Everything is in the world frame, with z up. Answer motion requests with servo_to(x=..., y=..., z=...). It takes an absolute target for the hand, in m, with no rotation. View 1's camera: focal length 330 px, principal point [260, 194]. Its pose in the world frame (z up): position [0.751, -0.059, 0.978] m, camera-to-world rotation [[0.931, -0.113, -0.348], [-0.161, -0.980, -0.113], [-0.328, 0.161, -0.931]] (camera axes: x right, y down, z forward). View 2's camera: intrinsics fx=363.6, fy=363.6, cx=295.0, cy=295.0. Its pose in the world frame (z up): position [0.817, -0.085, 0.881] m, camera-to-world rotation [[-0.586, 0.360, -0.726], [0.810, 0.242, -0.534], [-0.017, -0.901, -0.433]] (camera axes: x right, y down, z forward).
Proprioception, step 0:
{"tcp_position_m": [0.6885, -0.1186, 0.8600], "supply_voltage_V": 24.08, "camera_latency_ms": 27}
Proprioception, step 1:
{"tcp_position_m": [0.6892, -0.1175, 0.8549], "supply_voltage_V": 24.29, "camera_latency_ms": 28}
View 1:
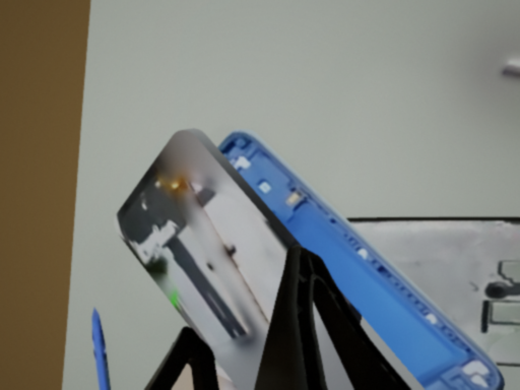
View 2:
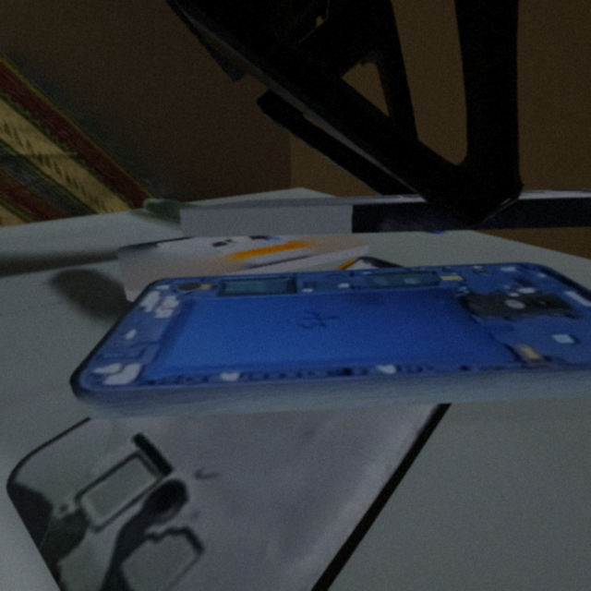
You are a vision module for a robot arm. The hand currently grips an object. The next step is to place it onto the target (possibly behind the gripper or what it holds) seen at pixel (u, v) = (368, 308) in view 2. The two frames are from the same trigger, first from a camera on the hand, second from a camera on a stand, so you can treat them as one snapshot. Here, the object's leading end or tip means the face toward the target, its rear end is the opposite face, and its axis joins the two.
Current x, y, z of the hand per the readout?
[0.6892, -0.1175, 0.8549]

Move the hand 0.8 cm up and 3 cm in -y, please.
servo_to(x=0.6892, y=-0.1475, z=0.8629)

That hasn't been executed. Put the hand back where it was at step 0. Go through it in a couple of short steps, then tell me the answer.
Now at [0.6892, -0.1175, 0.8549]
Move by [-0.0007, -0.0011, 0.0051]
x: 0.6892 - 0.0007 = 0.6885
y: -0.1175 - 0.0011 = -0.1186
z: 0.8549 + 0.0051 = 0.8600
Final answer: servo_to(x=0.6885, y=-0.1186, z=0.8600)

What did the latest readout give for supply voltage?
24.29 V

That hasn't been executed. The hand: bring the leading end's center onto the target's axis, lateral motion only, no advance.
servo_to(x=0.7073, y=-0.1274, z=0.8549)
